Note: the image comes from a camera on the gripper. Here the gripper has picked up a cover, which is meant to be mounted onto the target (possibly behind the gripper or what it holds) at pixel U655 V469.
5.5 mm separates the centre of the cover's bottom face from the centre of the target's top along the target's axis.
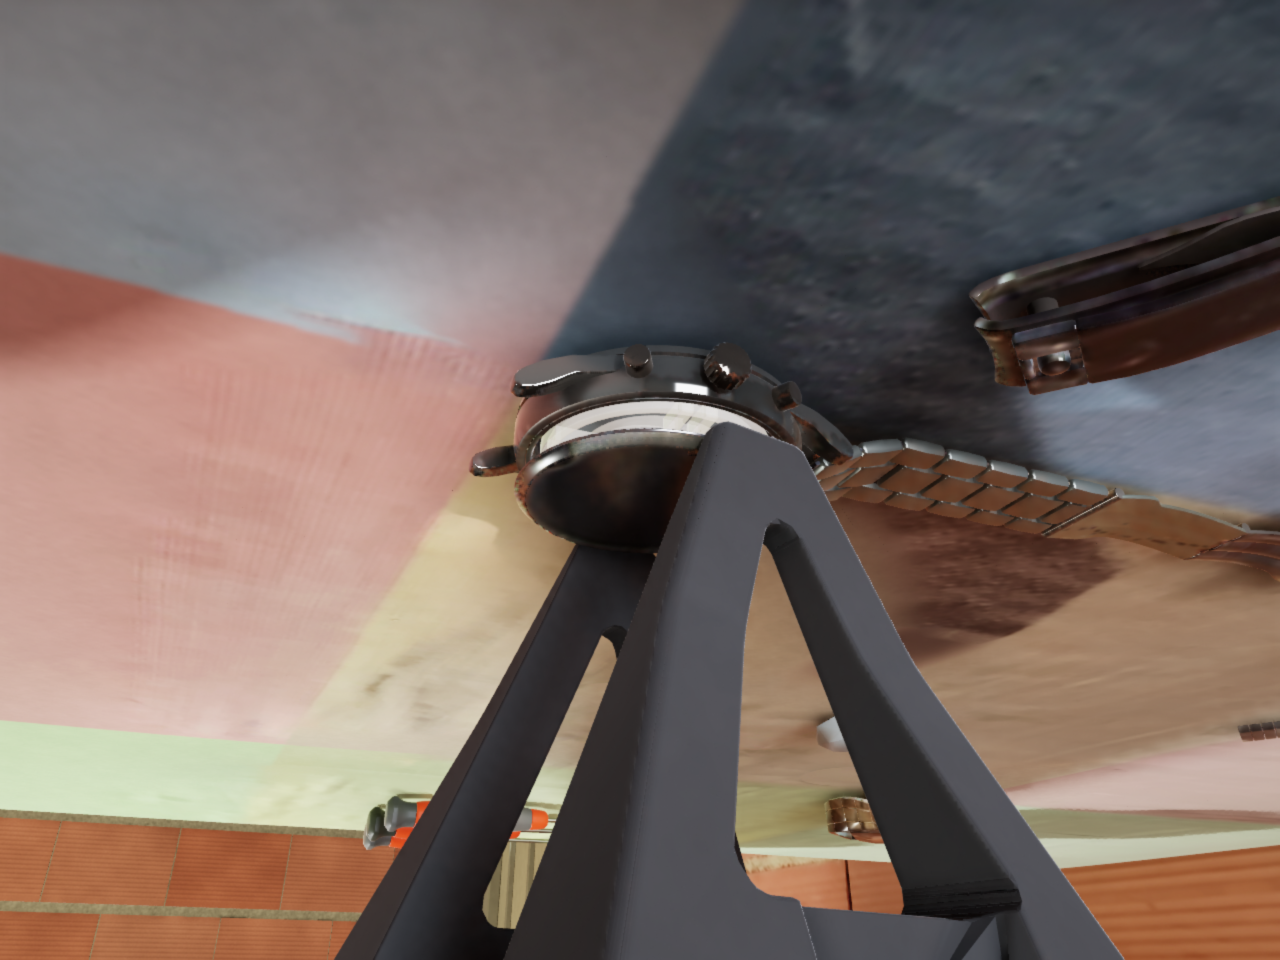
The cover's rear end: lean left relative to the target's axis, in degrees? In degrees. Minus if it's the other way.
-1

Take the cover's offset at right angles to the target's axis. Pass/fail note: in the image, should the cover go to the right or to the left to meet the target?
To the right

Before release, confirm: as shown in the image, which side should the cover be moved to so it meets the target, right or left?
Right

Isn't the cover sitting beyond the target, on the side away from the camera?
No

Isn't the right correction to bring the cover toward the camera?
No
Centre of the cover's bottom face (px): (646, 490)
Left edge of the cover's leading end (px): (516, 490)
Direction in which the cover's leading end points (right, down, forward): [0.00, -0.89, 0.46]
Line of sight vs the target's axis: 62°
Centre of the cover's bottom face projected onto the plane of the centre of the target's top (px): (647, 458)
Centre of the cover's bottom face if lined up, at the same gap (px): (654, 501)
